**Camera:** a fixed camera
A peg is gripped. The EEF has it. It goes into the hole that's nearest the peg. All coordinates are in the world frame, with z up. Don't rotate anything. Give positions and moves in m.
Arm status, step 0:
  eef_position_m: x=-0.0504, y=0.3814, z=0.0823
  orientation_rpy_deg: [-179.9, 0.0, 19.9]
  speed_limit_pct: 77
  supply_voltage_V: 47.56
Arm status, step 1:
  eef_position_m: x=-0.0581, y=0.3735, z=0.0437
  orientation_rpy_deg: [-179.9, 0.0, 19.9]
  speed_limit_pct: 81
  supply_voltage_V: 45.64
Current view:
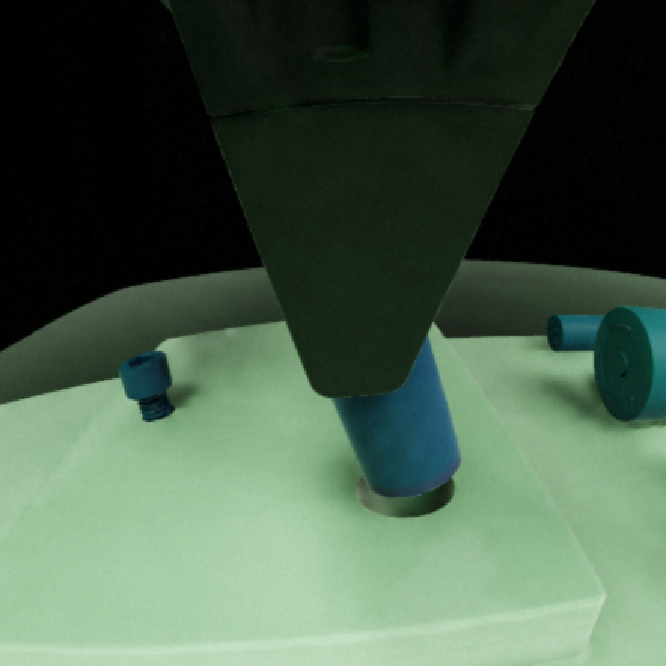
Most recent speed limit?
81%
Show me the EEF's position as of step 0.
x=-0.0504, y=0.3814, z=0.0823
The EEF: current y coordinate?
0.3735
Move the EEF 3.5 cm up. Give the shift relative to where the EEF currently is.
x=0.0000, y=0.0000, z=0.0350
